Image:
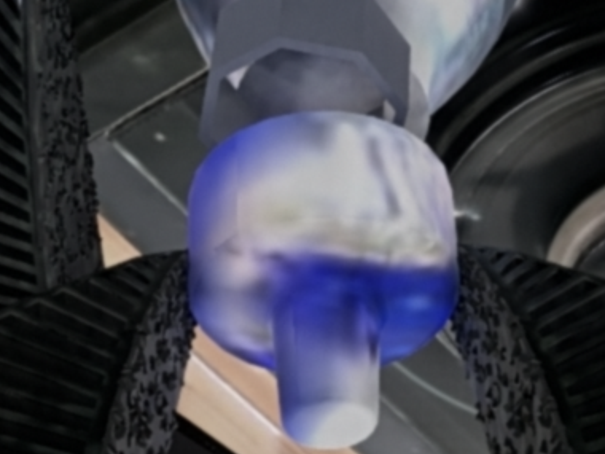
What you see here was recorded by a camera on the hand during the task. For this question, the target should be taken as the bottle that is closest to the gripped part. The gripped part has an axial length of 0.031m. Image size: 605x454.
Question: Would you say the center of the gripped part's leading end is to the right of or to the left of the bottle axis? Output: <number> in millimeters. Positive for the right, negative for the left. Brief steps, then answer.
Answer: Leading end at [320, 198], bottle at [302, 123]
Gap along the axis ≈ 6.4 mm
Pushed straight on, it lands at [323, 161]
Its miss has a component of 24.7 px to the right
Scale that way ≈ 8.64 px/mm
Offset = 24.7 / 8.64 = 2.9 mm
Final answer: 2.9
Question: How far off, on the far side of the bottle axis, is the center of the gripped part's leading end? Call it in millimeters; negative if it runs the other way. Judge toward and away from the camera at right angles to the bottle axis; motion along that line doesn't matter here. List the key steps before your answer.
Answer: Leading end at [320, 198], bottle at [302, 123]
Gap along the axis ≈ 6.4 mm
Pushed straight on, it lands at [323, 161]
Its miss has a component of 35.7 px further from the camera
Scale that way ≈ 6.66 px/mm
Offset = 35.7 / 6.66 = 5.4 mm
Final answer: 5.4
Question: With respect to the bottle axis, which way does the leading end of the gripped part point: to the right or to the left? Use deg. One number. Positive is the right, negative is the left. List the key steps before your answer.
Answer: Leading end at [320, 198]
30 mm back along its center line: [329, 417]
If it were straight, that would be at [302, 392]
The difference has a component of 29.5 px to the right
At about 9.75 px/mm, that's 29.5 / 9.75 = 3.0 mm
Its rear end leans asin(3.0 / 30) = 6° that way, so its leading end points to the left
Final answer: -6
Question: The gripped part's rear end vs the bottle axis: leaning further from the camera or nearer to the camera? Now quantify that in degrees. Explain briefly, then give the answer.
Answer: Leading end at [320, 198]
30 mm back along its center line: [329, 417]
If it were straight, that would be at [302, 392]
The difference has a component of 25.9 px further from the camera
At about 6.53 px/mm, that's 25.9 / 6.53 = 4.0 mm
Its rear end leans asin(4.0 / 30) = 8° that way, so its leading end points nearer to the camera
Final answer: further, 8 degrees
